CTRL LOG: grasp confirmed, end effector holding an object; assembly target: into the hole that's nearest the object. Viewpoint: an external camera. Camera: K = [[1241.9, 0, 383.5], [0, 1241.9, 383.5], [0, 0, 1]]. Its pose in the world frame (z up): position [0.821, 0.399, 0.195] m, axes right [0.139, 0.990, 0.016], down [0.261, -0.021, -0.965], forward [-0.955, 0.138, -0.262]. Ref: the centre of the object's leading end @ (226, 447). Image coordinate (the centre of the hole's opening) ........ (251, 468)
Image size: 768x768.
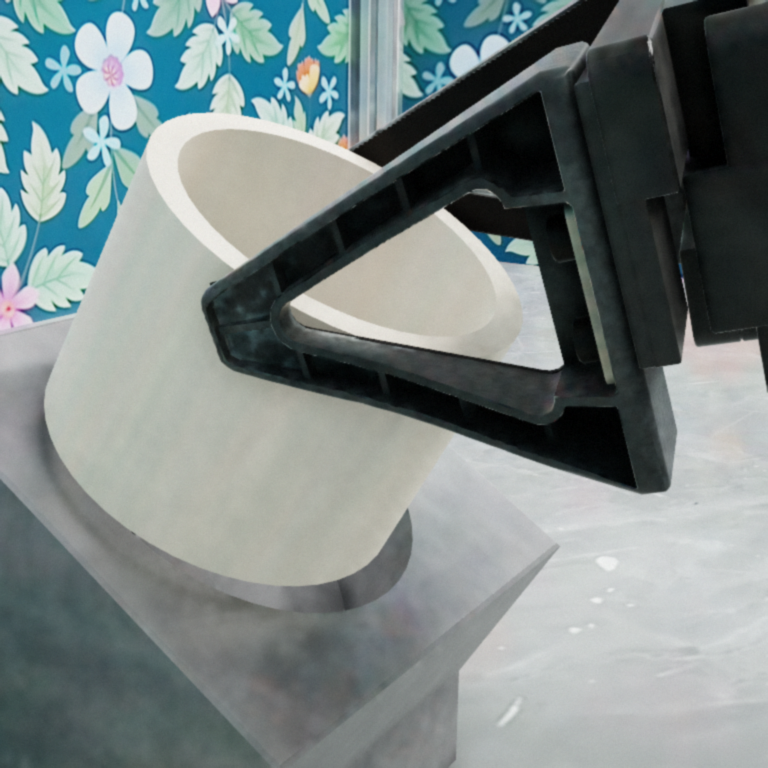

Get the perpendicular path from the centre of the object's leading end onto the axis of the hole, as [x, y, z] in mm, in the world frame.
[-6.4, 8.7, -1.8]
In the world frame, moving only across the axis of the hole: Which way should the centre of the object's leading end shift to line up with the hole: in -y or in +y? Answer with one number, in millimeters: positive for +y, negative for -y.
9
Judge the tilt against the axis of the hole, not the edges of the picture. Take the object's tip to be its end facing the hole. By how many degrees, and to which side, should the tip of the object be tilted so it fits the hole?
2° to the left
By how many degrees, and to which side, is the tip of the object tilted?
2° to the right
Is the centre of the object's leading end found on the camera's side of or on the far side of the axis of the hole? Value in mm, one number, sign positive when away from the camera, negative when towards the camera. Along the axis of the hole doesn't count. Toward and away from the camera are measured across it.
-8
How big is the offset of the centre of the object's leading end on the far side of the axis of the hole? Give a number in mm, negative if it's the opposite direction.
-8
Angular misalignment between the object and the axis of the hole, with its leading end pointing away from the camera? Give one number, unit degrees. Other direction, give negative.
-1
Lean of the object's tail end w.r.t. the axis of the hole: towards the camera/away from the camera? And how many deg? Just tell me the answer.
1° away
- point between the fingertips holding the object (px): (293, 243)
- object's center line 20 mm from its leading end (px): (263, 377)
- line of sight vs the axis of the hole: 54°
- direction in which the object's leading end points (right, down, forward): [-0.45, 0.76, 0.47]
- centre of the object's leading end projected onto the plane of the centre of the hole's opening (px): (212, 471)
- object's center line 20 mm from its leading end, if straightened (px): (266, 379)
